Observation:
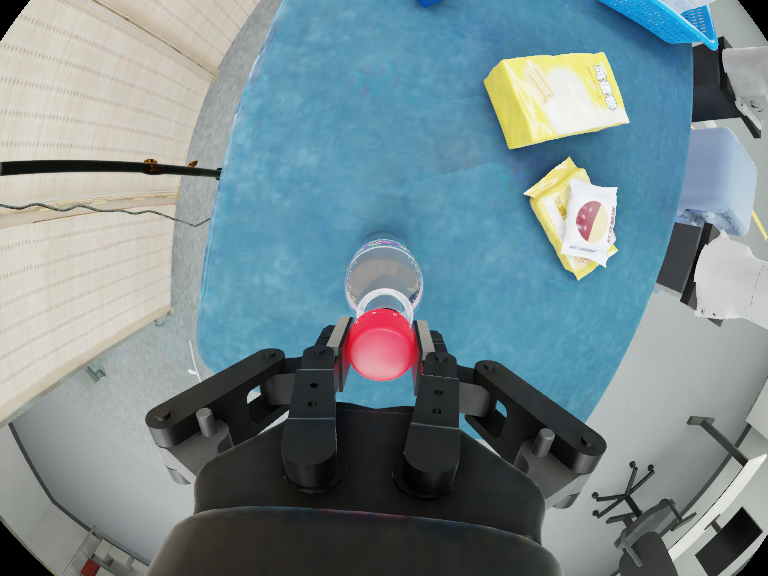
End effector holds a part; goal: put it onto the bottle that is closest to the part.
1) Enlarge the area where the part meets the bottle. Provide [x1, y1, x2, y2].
[330, 290, 460, 420]
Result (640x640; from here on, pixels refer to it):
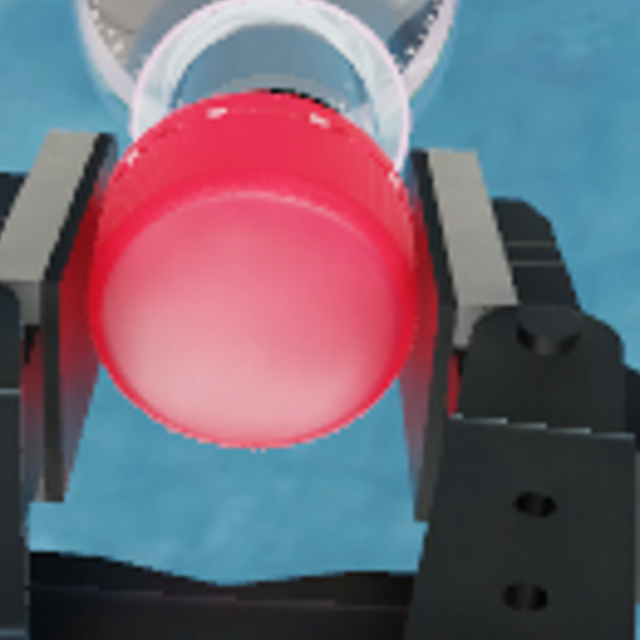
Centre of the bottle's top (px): [272, 182]
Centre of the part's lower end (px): [256, 233]
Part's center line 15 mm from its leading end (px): [252, 314]
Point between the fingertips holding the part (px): [256, 253]
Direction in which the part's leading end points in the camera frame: [0.02, -0.35, 0.94]
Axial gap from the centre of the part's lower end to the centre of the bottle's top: 16 mm
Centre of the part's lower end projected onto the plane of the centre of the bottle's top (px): [256, 168]
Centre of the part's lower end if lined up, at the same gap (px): [274, 247]
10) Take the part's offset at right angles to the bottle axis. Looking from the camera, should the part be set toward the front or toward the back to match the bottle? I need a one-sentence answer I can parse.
It should be set toward the back.
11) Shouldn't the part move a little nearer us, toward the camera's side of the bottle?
No
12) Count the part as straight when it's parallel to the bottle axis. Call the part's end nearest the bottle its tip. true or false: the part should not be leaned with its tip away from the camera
false
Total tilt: 4°
